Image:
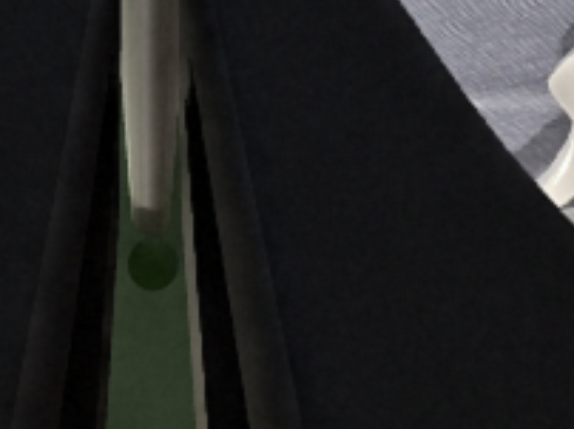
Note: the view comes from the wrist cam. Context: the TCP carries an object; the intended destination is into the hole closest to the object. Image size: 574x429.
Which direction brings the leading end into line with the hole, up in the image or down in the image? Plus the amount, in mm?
4.3 mm down
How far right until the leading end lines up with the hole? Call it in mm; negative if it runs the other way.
0.4
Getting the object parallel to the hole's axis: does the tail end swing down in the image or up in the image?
up
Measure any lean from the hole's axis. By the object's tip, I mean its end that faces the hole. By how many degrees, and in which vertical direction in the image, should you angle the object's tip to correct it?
2° down
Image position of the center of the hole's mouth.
(153, 263)
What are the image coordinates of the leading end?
(151, 219)
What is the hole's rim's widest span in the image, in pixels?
54
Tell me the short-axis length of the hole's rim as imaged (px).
51
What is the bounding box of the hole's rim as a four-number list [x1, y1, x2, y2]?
[127, 237, 178, 291]
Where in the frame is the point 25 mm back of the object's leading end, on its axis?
(151, 154)
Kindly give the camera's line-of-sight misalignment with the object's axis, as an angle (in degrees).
14
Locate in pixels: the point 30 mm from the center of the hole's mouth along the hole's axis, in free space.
(157, 181)
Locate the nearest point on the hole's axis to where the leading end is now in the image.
(153, 257)
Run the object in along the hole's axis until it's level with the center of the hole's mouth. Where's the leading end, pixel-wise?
(150, 225)
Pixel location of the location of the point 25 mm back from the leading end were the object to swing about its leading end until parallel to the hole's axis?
(154, 145)
